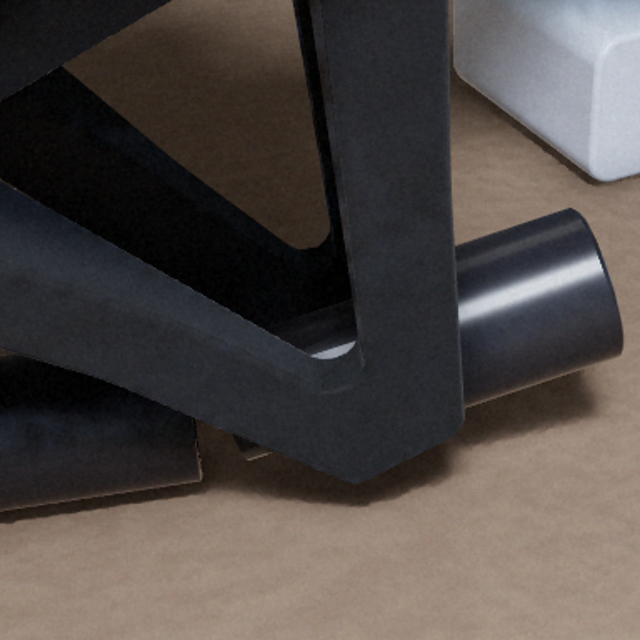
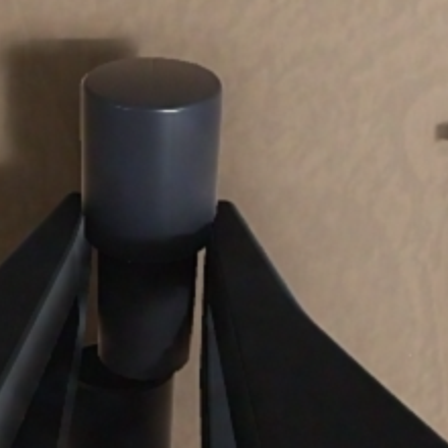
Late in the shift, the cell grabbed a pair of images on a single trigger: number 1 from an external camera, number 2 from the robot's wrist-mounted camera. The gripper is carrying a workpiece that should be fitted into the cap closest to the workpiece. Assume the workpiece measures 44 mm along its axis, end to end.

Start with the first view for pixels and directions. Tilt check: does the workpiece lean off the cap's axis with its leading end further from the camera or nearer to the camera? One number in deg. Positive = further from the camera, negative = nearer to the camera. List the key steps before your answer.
If it were straight, the workpiece would be seen about 91° from end-on
It's seen about 82° from end-on
Its tail end leans 91 - 82 = 9° nearer to the camera, so its leading end points further from the camera
So: 9
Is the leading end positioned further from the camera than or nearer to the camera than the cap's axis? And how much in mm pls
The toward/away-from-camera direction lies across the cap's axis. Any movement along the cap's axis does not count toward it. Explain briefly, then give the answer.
The first view: leading end at x=230, y=403, cap at x=191, y=405
The second view: leading end at x=144, y=349, cap at x=117, y=364
Let g be the gap along the axis, d the offset away from the first view's camera, and s the offset downward in the first view
s ≈ 0.4 mm
In the first view it looks 4.2 mm out along the axis: 1.0 g + 0.02 d = 4.2
In the second view it looks 4.0 mm across the axis (right is positive): -0.75 d + 0.66 s = 4.0
Solving: g = 4.3 mm, d = -5.0 mm
So: Nearer, 5.0 mm
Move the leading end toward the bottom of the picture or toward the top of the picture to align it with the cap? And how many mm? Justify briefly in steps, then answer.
Leading end at x=230, y=403, cap at x=191, y=405
Gap along the axis ≈ 4.3 mm
Pushed straight in, it lands at x=191, y=408
Its miss has a component of 3.1 px toward the bottom of the picture
Scale that way ≈ 8.76 px/mm
Offset = 3.1 / 8.76 = 0.4 mm
So: Up, 0.4 mm
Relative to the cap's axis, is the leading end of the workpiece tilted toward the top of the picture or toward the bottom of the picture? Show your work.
Leading end at x=230, y=403
30 mm back along its center line: x=483, y=319
If it were straight, that would be at x=488, y=366
The difference has a component of 46.7 px toward the top of the picture
At about 8.76 px/mm, that's 46.7 / 8.76 = 5.3 mm
Its tail end leans asin(5.3 / 30) = 10° that way, so its leading end points toward the bottom of the picture
So: Down
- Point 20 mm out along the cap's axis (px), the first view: x=361, y=381
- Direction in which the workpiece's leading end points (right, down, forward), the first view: [-0.95, 0.32, 0.02]
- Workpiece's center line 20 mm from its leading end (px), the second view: x=148, y=240
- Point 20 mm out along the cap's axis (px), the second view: x=118, y=246
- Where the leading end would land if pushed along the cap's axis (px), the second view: x=143, y=374
